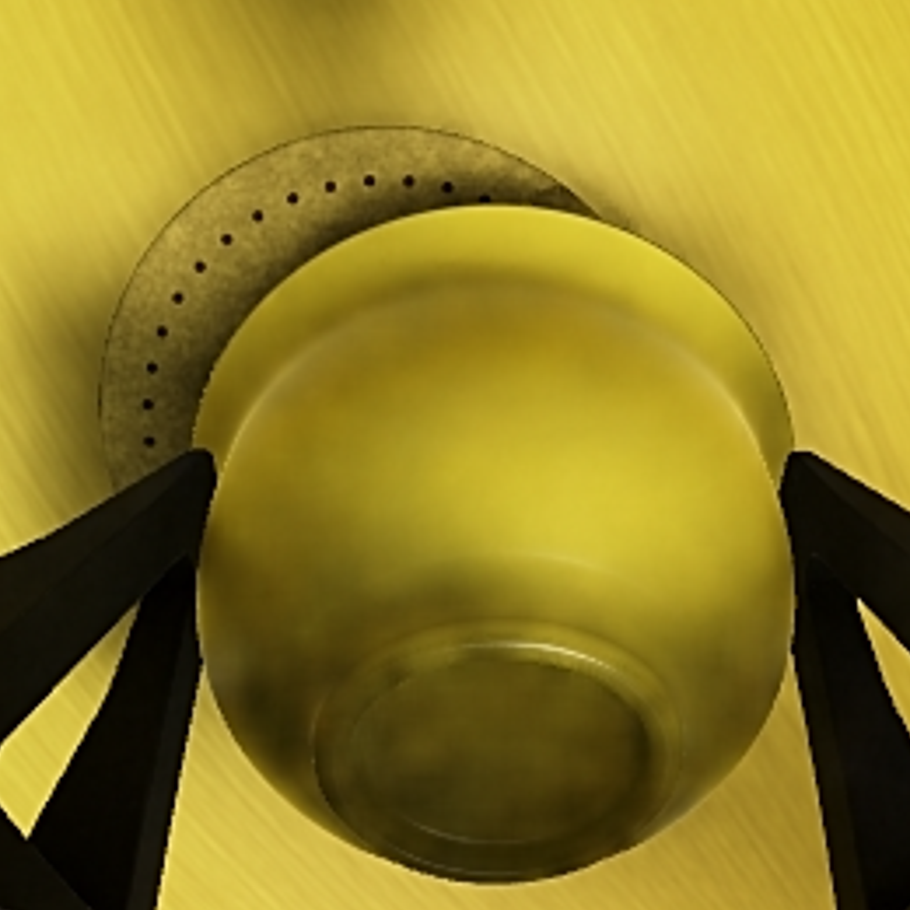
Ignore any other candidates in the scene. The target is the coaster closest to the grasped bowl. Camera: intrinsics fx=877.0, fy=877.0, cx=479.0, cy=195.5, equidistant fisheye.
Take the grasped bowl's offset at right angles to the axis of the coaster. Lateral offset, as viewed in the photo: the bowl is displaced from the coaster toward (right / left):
Right
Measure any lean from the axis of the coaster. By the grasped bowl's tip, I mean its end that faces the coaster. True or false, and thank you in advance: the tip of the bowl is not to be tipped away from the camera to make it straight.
False
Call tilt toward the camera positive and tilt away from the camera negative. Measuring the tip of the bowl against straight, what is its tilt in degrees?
+5°
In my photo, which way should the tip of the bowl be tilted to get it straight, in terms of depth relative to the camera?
Away from the camera
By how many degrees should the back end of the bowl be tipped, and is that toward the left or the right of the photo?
9°, toward the right.
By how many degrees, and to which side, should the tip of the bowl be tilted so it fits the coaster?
9° to the left
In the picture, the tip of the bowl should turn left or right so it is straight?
left
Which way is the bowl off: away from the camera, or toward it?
away
